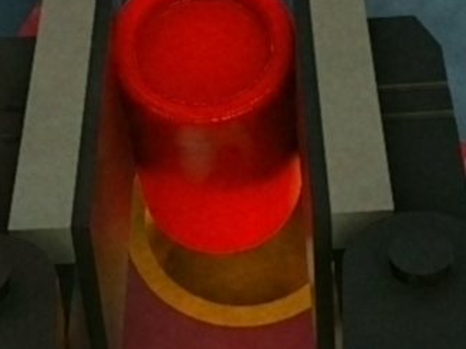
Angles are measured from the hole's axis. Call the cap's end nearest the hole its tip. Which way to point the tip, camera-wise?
Toward the camera.
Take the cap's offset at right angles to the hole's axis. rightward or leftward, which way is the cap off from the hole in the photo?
leftward
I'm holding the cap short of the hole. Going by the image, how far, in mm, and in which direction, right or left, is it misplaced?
2 mm, left
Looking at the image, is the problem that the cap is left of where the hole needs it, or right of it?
It's left of it.
